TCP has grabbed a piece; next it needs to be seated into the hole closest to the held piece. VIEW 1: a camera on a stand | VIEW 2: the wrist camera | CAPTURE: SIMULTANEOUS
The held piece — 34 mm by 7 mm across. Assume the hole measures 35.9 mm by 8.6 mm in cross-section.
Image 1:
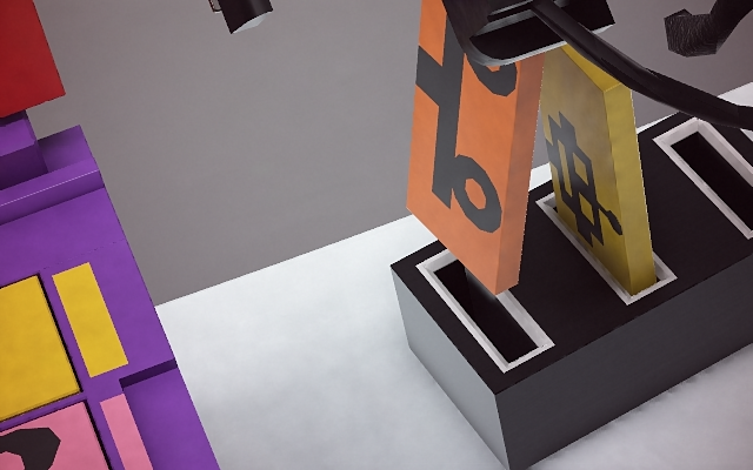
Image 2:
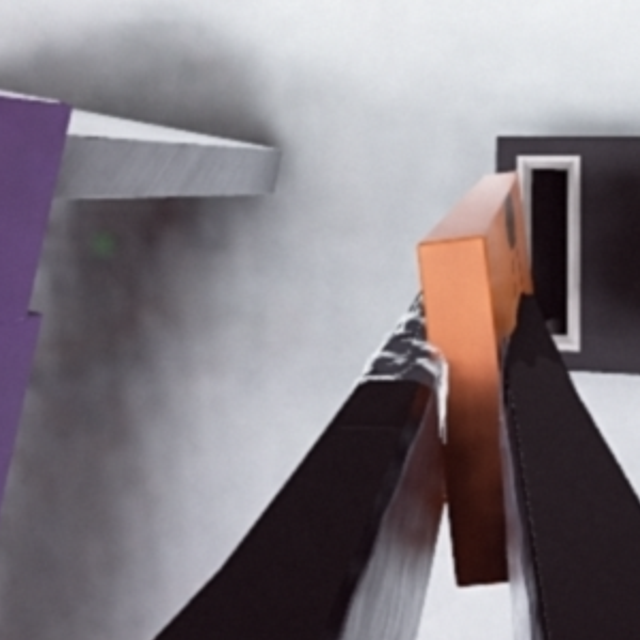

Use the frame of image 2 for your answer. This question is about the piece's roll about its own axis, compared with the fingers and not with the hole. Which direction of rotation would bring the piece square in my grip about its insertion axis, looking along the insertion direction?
Clockwise
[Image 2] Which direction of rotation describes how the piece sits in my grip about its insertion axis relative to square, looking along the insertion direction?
Counterclockwise
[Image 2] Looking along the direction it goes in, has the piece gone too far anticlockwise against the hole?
Yes
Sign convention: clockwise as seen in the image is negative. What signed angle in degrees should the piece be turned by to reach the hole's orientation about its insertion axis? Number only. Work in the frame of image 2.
-7
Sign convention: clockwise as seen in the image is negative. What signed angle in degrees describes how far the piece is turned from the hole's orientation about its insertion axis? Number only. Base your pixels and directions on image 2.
7
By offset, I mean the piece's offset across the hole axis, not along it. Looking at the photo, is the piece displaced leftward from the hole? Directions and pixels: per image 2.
Yes
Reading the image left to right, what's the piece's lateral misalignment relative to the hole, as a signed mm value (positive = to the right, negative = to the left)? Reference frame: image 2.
-2.7 mm
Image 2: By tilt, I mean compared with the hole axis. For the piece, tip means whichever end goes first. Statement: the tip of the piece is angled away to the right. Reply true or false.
false
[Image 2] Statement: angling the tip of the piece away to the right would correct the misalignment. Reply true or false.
true
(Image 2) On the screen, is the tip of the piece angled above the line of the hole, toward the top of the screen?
Yes
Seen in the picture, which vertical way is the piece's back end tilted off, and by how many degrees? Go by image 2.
Down, 5°
